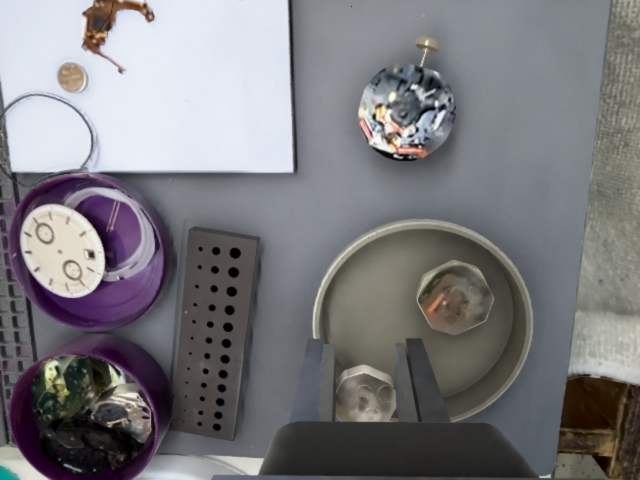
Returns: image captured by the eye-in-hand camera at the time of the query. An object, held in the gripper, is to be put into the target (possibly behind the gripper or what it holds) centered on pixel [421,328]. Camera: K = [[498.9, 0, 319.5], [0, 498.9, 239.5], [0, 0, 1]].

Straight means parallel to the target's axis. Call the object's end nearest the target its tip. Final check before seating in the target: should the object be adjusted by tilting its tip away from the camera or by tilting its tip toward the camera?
It should be adjusted by tilting its tip 4° away from the camera.
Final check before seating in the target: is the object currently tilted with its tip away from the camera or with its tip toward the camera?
It is tilted with its tip 4° toward the camera.
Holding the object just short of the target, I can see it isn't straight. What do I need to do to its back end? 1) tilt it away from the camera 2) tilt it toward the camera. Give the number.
2
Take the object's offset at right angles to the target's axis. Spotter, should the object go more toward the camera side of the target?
Yes
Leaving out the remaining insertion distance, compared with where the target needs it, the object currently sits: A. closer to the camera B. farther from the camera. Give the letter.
B
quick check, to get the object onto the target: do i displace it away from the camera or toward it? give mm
toward the camera, 6.2 mm
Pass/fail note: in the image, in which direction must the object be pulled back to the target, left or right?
Right
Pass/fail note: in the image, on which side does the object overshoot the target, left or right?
Left
